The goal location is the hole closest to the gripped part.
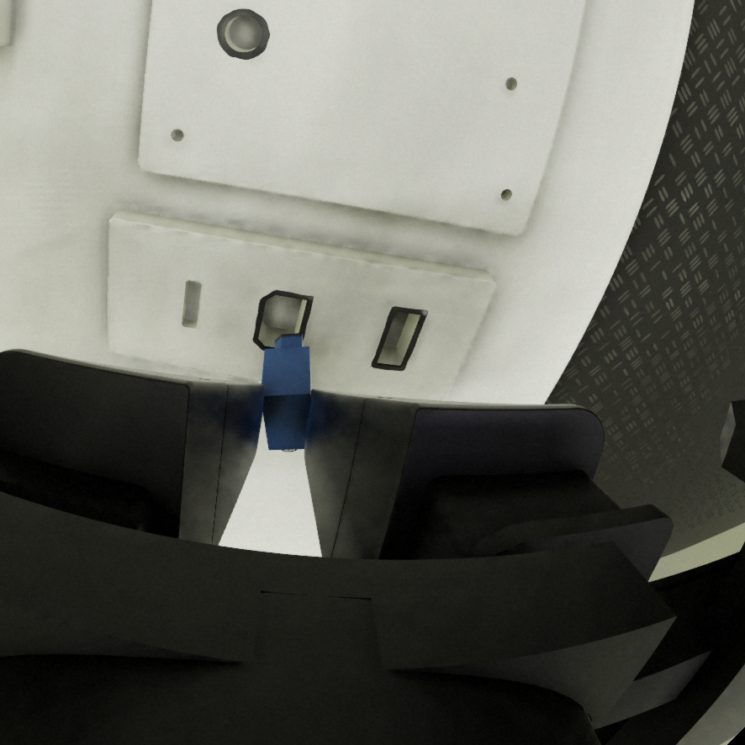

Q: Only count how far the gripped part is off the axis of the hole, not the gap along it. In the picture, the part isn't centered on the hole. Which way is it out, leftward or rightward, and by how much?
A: Rightward, 3.1 mm
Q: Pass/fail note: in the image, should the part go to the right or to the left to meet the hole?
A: To the left
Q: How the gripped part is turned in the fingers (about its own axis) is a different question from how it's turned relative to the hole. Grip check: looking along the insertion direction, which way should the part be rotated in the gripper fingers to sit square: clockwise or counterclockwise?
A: Clockwise
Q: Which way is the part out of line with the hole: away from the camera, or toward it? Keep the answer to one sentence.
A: It is out of line away from the camera.
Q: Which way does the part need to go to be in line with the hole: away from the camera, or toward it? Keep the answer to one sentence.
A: It needs to go toward the camera.
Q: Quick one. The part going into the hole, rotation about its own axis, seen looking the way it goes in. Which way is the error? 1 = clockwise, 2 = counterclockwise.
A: 2
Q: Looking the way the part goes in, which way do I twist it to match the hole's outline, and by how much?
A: Clockwise, 16°
